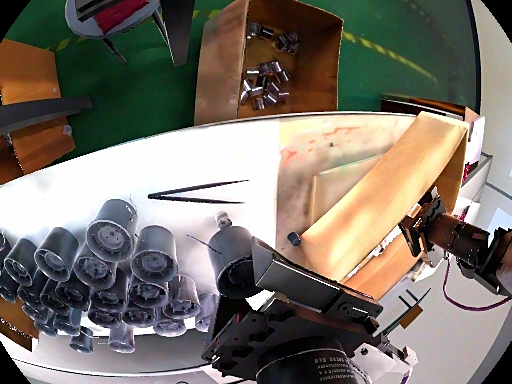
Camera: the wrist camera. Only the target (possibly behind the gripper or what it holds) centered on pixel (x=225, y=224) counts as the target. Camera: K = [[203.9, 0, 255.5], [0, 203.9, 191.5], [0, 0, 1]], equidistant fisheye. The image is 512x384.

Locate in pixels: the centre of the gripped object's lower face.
[231, 246]
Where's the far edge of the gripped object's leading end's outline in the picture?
[237, 262]
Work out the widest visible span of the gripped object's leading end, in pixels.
49
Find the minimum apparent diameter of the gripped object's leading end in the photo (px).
37
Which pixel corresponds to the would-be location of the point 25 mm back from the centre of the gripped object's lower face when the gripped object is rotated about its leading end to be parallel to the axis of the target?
[237, 262]
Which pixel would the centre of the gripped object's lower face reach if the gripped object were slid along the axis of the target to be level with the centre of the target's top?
[223, 225]
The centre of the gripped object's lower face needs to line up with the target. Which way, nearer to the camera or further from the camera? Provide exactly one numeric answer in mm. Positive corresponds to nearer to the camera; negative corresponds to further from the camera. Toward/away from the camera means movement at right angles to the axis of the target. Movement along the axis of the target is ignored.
0
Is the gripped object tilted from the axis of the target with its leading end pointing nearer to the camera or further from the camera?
further
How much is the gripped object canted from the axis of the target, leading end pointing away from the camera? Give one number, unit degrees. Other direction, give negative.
3
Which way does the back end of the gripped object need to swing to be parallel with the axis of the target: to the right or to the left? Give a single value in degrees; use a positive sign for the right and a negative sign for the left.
-3
